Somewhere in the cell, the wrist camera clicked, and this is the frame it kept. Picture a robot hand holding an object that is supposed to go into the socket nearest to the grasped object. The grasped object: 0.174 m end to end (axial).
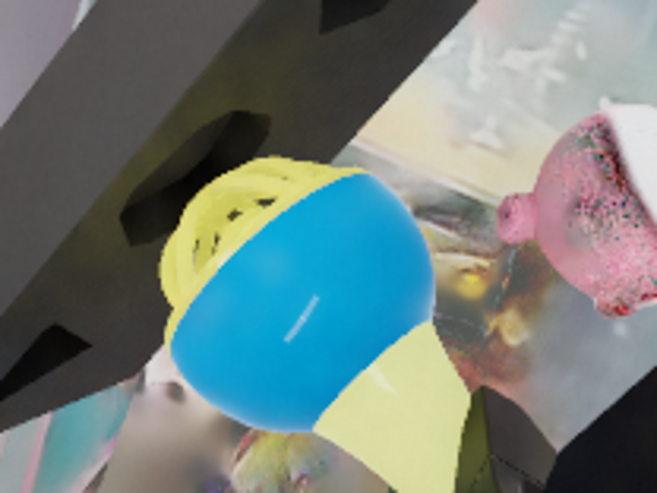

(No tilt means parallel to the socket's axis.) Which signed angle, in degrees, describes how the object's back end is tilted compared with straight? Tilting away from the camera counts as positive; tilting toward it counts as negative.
-5°

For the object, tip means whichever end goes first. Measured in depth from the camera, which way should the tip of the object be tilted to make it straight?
Toward the camera

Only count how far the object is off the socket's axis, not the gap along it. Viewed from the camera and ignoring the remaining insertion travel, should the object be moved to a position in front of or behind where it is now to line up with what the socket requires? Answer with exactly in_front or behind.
behind
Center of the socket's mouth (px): [197, 178]
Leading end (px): [212, 196]
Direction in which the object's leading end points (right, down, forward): [-0.65, -0.68, 0.33]
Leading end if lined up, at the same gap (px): [225, 209]
